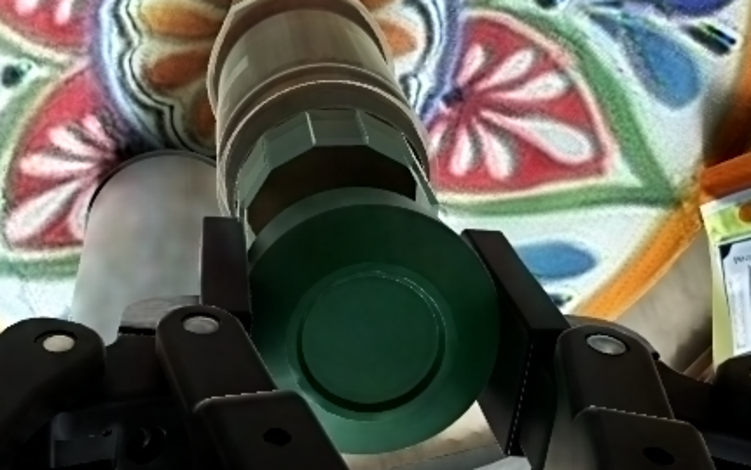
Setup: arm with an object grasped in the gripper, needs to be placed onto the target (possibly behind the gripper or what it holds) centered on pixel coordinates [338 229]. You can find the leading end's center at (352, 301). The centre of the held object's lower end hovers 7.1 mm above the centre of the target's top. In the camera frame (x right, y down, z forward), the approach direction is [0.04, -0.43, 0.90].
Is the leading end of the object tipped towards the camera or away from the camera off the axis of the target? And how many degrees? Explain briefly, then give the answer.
Leading end at (352, 301)
10 mm back along its center line: (362, 323)
If it were straight, that would be at (361, 335)
The difference has a component of 11.1 px towards the camera
At about 5.26 px/mm, that's 11.1 / 5.26 = 2.1 mm
Its rear end leans asin(2.1 / 10) = 12° that way, so its leading end points away from the camera
Final answer: 12° away
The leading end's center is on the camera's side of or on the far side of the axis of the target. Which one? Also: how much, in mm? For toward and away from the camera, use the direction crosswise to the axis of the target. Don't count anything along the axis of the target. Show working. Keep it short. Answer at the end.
Leading end at (352, 301), target at (338, 229)
Gap along the axis ≈ 7.1 mm
Pushed straight on, it lands at (347, 280)
Its miss has a component of 51.0 px away from the camera
Scale that way ≈ 5.01 px/mm
Offset = 51.0 / 5.01 = 10.2 mm
Final answer: 10.2 mm to the far side
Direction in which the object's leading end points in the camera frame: [0.04, -0.22, 0.97]
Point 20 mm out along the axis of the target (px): (354, 291)
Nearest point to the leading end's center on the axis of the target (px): (343, 250)
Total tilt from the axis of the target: 13°
